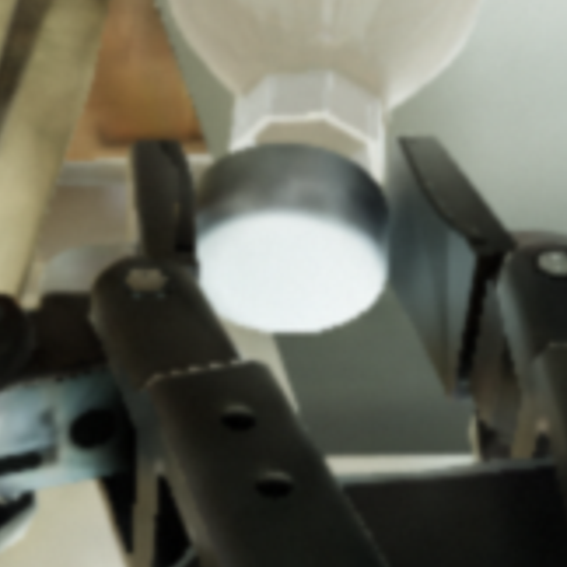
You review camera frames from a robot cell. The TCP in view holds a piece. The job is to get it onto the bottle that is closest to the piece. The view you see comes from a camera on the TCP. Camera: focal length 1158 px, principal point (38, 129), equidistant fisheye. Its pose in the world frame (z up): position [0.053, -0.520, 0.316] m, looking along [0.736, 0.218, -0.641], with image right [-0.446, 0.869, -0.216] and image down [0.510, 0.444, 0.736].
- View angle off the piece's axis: 49°
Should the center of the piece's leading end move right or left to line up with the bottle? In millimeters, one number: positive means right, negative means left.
2.1
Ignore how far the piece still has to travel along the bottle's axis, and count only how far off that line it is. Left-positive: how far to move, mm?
-2.1 mm
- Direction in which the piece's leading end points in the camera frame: [0.21, -0.71, 0.68]
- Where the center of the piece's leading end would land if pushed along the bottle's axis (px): (293, 164)
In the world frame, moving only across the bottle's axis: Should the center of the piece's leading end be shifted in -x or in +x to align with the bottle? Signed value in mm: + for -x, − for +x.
1.3
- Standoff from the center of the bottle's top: 9.0 mm
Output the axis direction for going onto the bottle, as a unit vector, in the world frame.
[0.00, 0.00, -1.00]
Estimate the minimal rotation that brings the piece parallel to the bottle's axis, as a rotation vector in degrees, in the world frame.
[-1, 2, 0]
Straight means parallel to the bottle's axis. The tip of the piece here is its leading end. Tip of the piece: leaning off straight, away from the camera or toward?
Away
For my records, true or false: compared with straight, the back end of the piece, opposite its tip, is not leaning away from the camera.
True
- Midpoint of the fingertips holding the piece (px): (284, 196)
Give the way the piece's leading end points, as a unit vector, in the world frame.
[0.04, 0.02, -1.00]
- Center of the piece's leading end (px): (289, 210)
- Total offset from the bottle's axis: 2.1 mm
